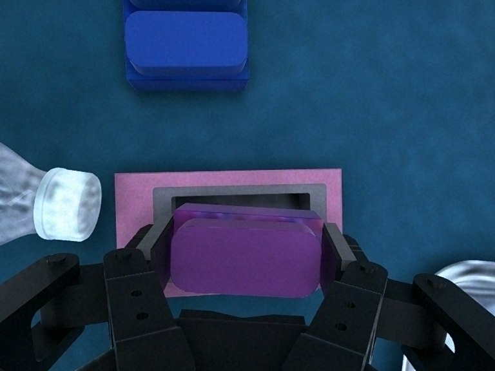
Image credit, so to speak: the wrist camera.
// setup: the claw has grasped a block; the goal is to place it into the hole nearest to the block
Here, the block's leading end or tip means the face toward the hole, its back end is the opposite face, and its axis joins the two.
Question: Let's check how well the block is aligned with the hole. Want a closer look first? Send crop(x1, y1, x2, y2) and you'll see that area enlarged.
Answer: crop(140, 81, 430, 371)
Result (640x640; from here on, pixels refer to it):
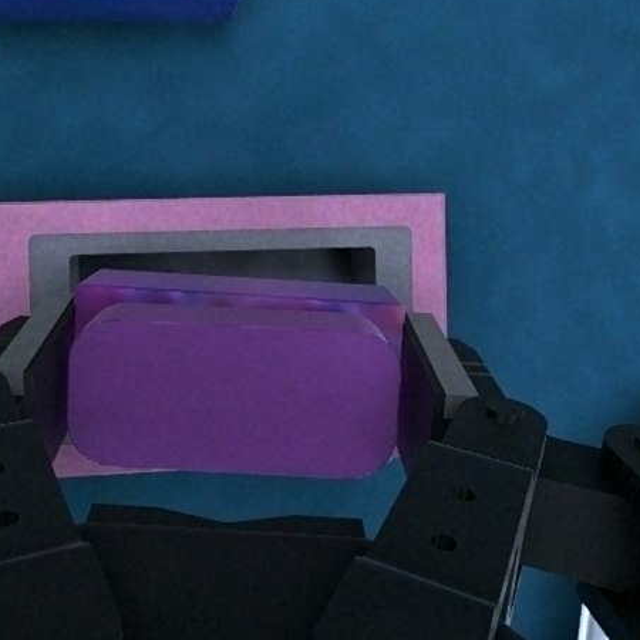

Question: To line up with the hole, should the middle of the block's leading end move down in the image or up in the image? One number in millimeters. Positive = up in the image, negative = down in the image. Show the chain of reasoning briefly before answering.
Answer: Leading end at [238, 347], hole at [227, 333]
Gap along the axis ≈ 4.8 mm
Pushed straight in, it lands at [236, 343]
Its miss has a component of 10.7 px down in the image
Scale that way ≈ 4.53 px/mm
Offset = 10.7 / 4.53 = 2.4 mm
So: +2.4

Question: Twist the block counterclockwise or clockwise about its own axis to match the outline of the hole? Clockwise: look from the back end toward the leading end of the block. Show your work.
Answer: Across its leading end, its midline runs from [95, 339] to [382, 356]
Matched to the hole, that would run from [95, 350] to [382, 345]
So it's rolled about 4° clockwise
So: counterclockwise

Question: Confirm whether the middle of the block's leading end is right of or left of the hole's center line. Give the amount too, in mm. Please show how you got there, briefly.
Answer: Leading end at [238, 347], hole at [227, 333]
Gap along the axis ≈ 4.8 mm
Pushed straight in, it lands at [236, 343]
Its miss has a component of 8.9 px right
Scale that way ≈ 4.52 px/mm
Offset = 8.9 / 4.52 = 2.0 mm
So: right, 2.0 mm

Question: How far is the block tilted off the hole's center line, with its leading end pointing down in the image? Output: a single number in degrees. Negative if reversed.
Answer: -4

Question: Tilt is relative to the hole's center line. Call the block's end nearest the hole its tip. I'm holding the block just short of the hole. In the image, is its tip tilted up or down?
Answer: Up

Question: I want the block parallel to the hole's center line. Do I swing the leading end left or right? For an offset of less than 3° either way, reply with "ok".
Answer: left

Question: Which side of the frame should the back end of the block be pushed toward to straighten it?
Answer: Right
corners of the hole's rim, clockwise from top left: [68, 254], [375, 246], [378, 407], [73, 423]
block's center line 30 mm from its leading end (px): [237, 389]
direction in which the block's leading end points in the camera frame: [0.01, -0.10, 1.00]
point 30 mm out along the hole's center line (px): [243, 358]
